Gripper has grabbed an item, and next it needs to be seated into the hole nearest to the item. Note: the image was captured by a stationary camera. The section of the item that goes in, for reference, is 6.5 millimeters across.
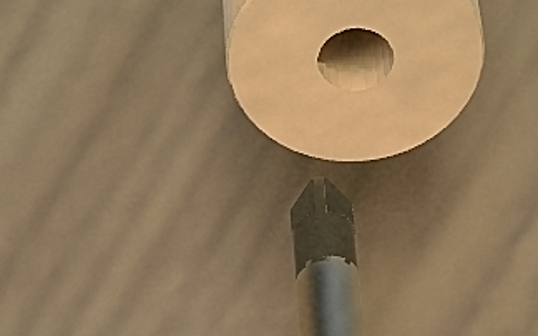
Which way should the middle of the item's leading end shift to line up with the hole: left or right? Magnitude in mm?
Right, 5.1 mm
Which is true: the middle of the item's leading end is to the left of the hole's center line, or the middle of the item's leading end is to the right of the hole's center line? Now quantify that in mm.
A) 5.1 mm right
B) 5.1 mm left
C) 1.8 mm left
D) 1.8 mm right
B
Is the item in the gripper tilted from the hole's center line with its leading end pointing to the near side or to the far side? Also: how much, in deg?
Near side, 10 deg
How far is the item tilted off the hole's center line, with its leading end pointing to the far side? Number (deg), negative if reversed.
-10
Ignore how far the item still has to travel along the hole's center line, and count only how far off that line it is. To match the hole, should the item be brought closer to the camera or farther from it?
Closer
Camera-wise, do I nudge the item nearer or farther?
nearer
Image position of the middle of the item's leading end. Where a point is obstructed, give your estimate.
x=319, y=182
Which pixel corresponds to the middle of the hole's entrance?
x=355, y=59
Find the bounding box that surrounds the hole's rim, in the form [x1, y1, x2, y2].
[317, 28, 393, 90]
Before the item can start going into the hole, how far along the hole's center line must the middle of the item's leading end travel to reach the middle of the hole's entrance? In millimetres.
10.0 mm
